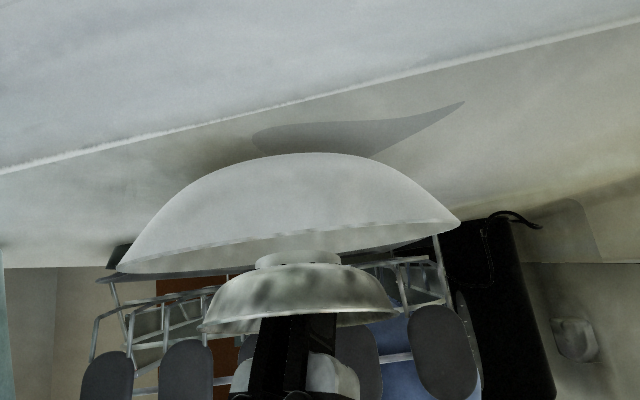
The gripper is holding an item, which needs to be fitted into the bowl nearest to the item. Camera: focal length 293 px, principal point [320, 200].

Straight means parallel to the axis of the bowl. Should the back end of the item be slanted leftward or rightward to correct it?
It should be slanted rightward.
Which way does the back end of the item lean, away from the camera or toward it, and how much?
Toward the camera, 13.6 degrees.
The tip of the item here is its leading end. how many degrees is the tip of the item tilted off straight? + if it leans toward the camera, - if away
-13.6°
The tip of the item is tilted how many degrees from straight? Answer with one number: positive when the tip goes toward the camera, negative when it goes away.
-13.6°
